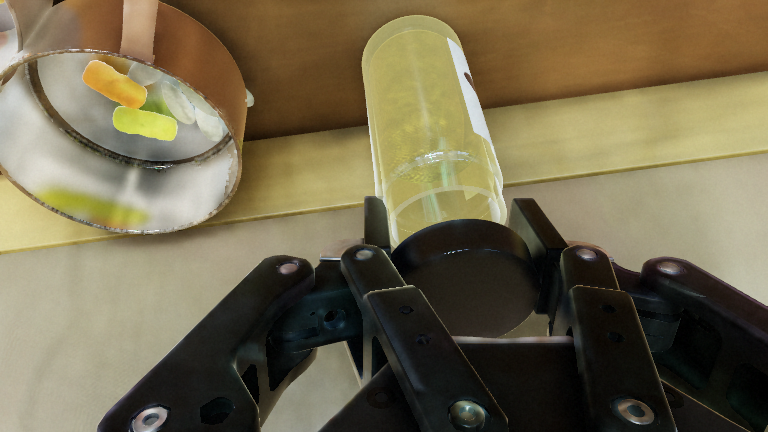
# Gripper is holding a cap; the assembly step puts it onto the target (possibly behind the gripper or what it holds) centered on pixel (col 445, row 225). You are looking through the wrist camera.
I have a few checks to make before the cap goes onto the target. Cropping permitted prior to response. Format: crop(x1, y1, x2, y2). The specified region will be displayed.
crop(330, 150, 550, 370)
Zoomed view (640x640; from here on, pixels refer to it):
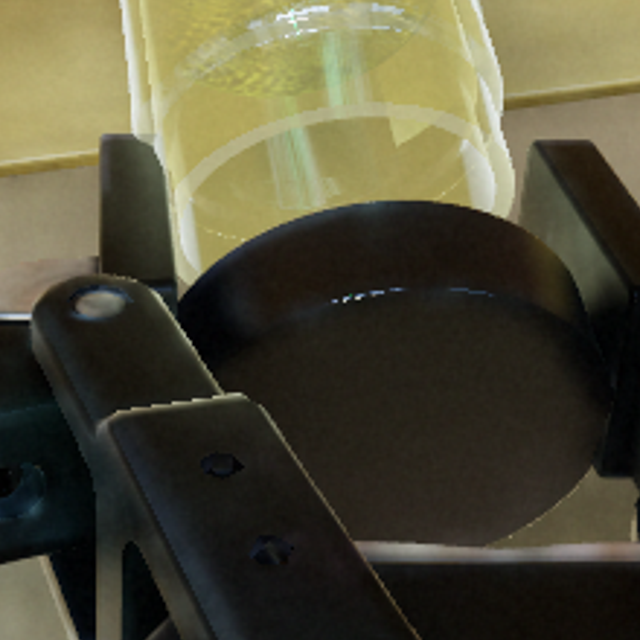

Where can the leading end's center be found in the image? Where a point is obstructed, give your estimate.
[368, 355]

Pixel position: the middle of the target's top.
[337, 218]

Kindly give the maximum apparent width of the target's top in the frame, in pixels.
361 px

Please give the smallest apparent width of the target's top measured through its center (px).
204 px

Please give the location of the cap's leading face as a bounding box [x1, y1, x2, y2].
[156, 198, 581, 485]

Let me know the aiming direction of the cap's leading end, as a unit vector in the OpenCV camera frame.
[-0.06, -0.67, 0.74]

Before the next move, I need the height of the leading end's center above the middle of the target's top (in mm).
15.6 mm

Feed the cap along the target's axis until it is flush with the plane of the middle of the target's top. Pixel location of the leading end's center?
[343, 232]

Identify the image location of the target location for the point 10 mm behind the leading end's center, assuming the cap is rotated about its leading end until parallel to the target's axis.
[386, 442]

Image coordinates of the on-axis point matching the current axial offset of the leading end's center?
[362, 342]

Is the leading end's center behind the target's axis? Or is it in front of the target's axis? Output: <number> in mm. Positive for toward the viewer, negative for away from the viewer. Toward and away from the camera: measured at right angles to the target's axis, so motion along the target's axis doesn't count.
-2.9

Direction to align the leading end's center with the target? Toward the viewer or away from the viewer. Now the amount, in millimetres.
Toward, 2.9 mm

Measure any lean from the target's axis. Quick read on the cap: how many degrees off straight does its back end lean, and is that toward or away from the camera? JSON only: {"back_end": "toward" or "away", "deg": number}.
{"back_end": "toward", "deg": 11}

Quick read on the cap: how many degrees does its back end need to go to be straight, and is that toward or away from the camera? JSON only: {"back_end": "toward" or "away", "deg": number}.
{"back_end": "away", "deg": 11}
